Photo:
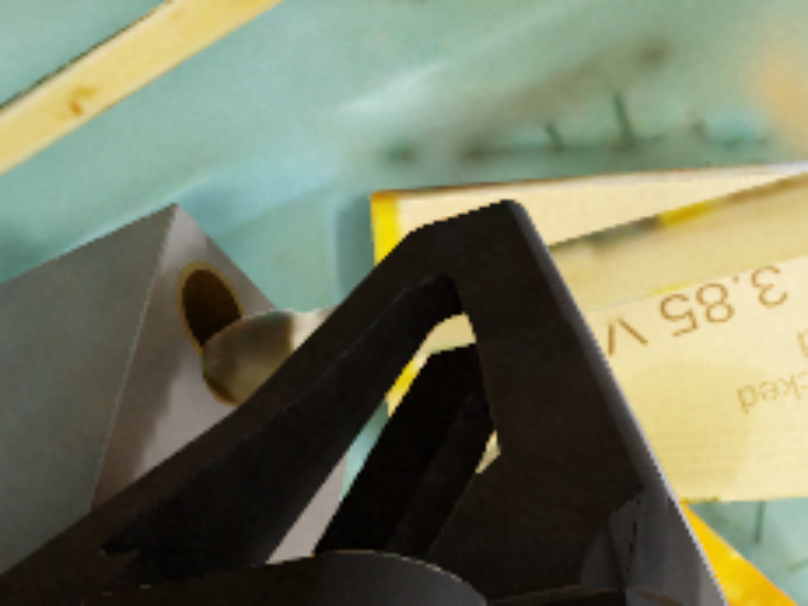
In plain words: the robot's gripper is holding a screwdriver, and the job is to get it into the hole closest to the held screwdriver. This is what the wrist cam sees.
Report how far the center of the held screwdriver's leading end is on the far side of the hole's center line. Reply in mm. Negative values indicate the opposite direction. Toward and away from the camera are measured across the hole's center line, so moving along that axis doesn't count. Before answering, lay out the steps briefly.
Leading end at (223, 371), hole at (213, 315)
Gap along the axis ≈ 0.7 mm
Pushed straight in, it lands at (218, 372)
Its miss has a component of 15.4 px toward the camera
Scale that way ≈ 4.39 px/mm
Offset = 15.4 / 4.39 = 3.5 mm
=> -3.5
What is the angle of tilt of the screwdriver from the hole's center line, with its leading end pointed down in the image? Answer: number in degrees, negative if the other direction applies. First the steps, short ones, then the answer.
Leading end at (223, 371)
50 mm back along its center line: (592, 271)
If it were straight, that would be at (584, 240)
The difference has a component of 31.9 px down in the image
At about 9.26 px/mm, that's 31.9 / 9.26 = 3.4 mm
Its tail end leans asin(3.4 / 50) = 4° that way, so its leading end points up in the image
=> -4
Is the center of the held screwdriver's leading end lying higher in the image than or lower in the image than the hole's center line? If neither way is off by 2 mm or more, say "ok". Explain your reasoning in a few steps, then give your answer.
Leading end at (223, 371), hole at (213, 315)
Gap along the axis ≈ 0.7 mm
Pushed straight in, it lands at (218, 372)
Its miss has a component of 55.8 px down in the image
Scale that way ≈ 7.9 px/mm
Offset = 55.8 / 7.9 = 7.1 mm
=> Lower
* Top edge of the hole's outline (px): (196, 269)
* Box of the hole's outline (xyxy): [182, 269, 243, 361]
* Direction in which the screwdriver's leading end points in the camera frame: [-0.80, 0.22, 0.56]
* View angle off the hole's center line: 57°
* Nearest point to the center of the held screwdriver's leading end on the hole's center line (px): (217, 313)
